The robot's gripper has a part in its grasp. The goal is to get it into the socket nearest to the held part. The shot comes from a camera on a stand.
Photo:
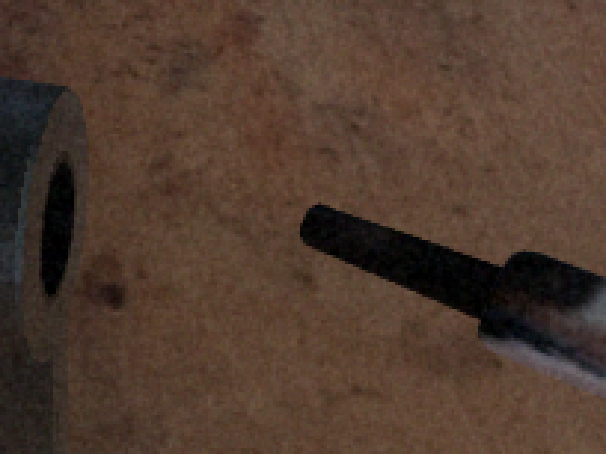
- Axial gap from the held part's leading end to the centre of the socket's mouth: 22.3 mm
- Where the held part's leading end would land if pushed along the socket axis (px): [63, 186]
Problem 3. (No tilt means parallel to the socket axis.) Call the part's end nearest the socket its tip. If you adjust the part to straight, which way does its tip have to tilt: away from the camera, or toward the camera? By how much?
Toward the camera, 20 degrees
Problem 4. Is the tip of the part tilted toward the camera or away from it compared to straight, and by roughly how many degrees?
Away from the camera, 20°
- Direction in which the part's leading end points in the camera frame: [-0.87, -0.40, 0.30]
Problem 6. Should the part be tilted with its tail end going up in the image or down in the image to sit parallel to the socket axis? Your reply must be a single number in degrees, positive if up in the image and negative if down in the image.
12
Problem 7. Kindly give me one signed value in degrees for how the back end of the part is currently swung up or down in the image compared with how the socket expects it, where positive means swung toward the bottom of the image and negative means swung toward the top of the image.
+12°
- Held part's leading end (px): [306, 222]
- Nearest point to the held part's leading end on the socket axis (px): [300, 264]
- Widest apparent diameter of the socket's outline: 135 px
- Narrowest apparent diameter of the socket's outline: 29 px
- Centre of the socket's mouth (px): [58, 229]
